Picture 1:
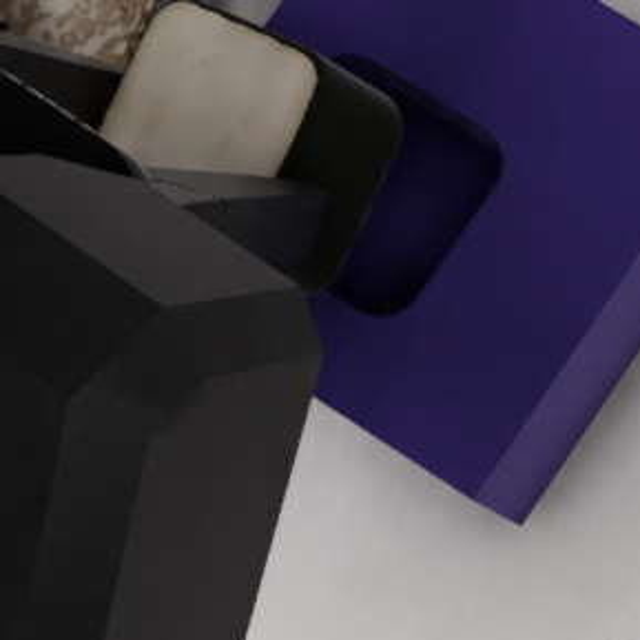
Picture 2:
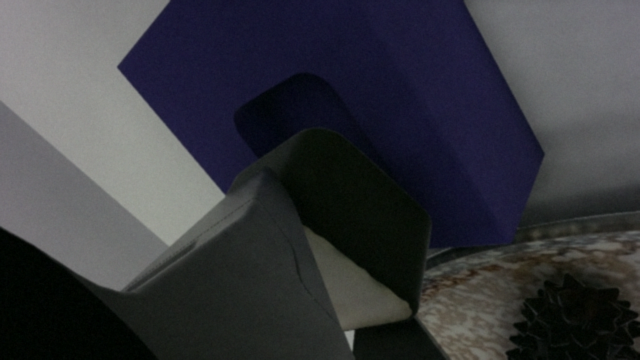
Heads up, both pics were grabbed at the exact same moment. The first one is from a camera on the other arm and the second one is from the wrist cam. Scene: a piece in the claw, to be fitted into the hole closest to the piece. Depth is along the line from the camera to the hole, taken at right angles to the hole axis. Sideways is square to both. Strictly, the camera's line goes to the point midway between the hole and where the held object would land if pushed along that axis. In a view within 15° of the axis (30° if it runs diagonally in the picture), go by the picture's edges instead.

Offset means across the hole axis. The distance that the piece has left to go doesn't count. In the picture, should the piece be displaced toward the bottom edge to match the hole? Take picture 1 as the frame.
No
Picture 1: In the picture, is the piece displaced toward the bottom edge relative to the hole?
Yes
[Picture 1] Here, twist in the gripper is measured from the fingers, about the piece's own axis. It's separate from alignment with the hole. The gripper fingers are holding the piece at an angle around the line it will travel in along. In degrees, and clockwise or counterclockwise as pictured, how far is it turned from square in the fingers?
6 degrees, counterclockwise
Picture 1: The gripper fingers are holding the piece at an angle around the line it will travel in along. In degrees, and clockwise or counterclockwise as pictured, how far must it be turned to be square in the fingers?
6 degrees, clockwise
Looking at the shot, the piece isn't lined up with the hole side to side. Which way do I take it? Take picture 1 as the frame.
Right
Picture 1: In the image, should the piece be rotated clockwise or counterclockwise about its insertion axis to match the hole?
clockwise
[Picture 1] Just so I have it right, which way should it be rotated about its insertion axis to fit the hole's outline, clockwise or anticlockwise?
Clockwise
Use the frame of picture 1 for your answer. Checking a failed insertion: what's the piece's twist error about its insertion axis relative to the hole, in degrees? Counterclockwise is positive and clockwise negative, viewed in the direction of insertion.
5°
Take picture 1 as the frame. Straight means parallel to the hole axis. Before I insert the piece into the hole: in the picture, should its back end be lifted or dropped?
Lifted
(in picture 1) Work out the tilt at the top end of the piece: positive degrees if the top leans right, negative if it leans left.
-15°
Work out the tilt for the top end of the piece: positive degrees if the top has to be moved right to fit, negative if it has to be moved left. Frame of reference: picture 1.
+15°
